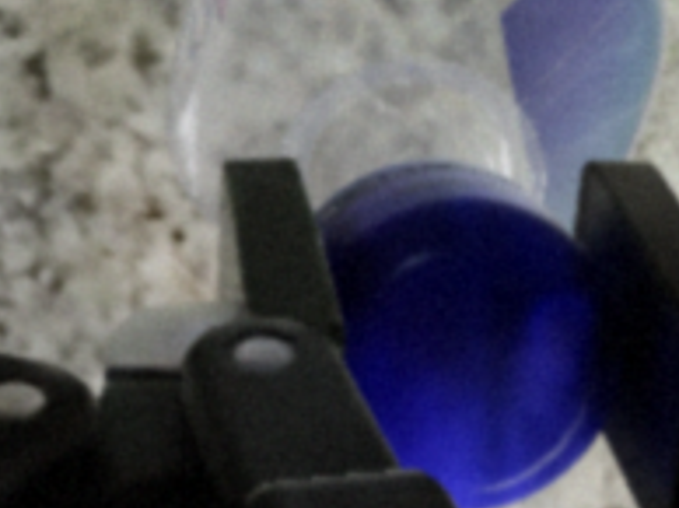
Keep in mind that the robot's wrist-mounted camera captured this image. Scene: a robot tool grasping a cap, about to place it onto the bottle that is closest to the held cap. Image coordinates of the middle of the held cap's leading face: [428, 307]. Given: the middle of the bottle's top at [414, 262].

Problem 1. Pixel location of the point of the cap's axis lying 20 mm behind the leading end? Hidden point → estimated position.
[469, 369]
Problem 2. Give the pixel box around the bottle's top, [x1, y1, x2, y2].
[301, 160, 528, 359]
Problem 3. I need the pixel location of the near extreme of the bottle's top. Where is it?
[407, 159]
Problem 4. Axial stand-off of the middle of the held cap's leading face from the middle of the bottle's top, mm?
19.3 mm
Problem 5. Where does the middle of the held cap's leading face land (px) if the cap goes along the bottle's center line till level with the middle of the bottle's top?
[422, 219]
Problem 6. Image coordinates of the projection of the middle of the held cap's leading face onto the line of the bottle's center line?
[419, 354]
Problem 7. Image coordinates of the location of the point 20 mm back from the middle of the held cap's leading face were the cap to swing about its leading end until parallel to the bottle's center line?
[436, 420]
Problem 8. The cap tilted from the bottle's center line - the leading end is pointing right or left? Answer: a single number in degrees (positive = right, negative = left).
-9.2
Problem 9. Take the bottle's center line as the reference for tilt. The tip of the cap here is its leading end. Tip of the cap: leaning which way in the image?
Left
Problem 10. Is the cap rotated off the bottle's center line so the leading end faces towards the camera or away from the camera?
away
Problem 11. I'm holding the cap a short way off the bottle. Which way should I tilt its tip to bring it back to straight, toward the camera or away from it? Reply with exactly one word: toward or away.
toward
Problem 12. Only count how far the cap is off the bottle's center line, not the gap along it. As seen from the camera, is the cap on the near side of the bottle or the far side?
near
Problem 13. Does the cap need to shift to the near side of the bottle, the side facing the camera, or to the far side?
far
